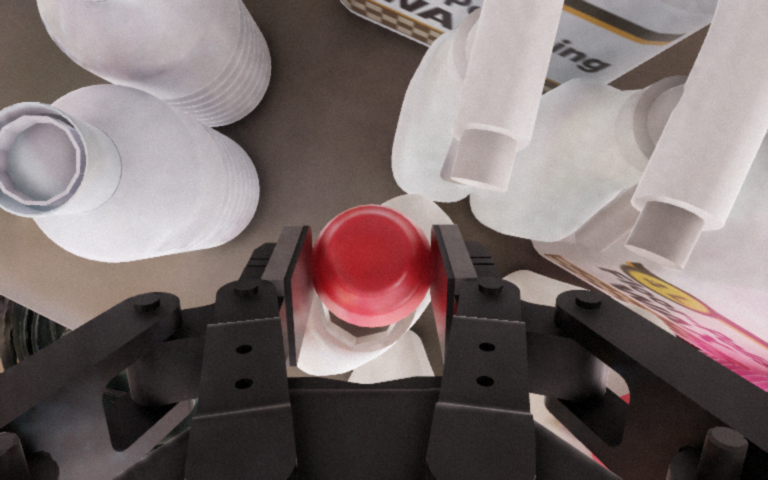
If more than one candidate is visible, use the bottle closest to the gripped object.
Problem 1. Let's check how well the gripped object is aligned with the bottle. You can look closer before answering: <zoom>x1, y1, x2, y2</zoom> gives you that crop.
<zoom>250, 160, 540, 450</zoom>
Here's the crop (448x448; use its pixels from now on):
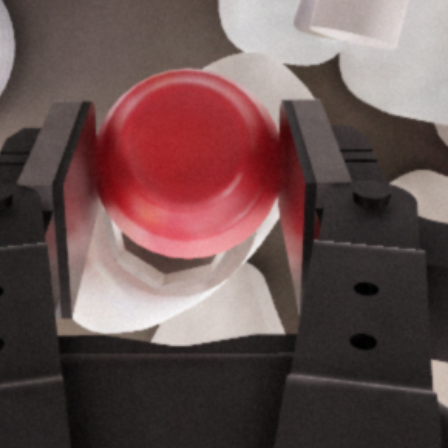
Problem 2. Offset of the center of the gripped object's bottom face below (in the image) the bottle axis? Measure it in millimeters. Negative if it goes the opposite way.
-12.2
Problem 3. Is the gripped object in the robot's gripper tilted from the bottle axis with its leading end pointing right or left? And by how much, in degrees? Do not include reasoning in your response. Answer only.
right, 1°
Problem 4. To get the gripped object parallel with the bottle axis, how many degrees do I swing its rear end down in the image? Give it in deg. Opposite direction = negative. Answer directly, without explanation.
10
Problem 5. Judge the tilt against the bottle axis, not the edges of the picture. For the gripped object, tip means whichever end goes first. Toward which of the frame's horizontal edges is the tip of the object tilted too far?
Toward the bottom edge
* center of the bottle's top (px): [173, 220]
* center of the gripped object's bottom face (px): [188, 162]
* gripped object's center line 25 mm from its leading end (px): [185, 147]
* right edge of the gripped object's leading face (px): [283, 162]
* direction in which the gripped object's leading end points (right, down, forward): [0.00, 0.14, 0.99]
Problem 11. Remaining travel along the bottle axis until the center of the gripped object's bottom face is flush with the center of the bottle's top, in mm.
Unclear when looking along the axis: about 7 to 26 mm. A side view would settle it.
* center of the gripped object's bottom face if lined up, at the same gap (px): [172, 228]
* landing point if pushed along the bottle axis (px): [188, 158]
